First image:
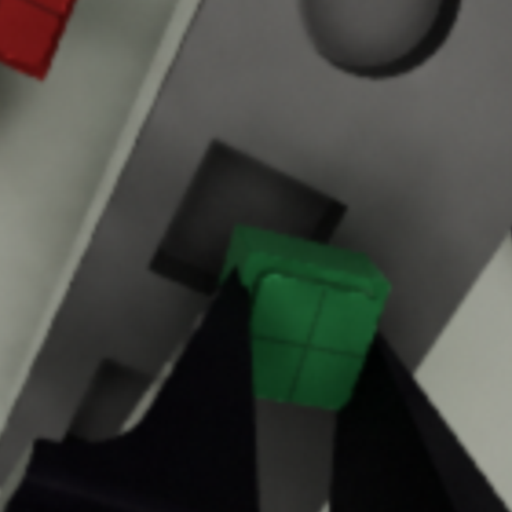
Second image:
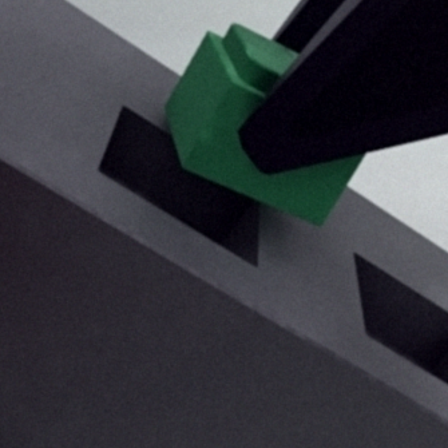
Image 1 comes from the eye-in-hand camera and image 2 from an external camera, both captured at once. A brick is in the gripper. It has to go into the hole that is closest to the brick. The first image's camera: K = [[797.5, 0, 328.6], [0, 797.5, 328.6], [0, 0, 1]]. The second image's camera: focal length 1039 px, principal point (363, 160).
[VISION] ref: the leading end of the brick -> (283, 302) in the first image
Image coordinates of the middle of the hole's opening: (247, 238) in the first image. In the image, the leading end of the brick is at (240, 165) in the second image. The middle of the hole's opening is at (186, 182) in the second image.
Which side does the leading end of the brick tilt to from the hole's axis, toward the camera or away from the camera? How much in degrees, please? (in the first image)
away, 2.2°

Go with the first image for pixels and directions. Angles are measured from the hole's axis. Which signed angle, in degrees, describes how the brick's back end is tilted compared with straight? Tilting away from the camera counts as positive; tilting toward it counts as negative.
-2.2°

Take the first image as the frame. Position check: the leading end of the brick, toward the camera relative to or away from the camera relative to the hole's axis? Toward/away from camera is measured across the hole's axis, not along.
away

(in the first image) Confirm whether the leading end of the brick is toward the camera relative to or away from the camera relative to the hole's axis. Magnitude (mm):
away, 16 mm

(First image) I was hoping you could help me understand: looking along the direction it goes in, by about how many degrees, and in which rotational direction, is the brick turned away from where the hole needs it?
10.9° counterclockwise

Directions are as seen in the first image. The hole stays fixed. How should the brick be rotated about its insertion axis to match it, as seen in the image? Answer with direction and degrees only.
clockwise 10.9 degrees
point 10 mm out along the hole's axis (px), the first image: (250, 255)
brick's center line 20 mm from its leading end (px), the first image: (302, 338)
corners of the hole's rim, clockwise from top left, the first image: (212, 137), (349, 206), (278, 326), (146, 269)
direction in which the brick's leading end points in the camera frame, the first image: [-0.25, -0.40, 0.88]
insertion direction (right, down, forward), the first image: [-0.14, -0.46, 0.88]
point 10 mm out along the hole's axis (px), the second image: (216, 143)
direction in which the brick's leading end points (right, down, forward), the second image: [-0.52, 0.83, 0.23]
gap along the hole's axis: 4 mm
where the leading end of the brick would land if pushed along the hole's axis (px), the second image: (229, 179)
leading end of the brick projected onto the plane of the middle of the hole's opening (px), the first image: (281, 295)
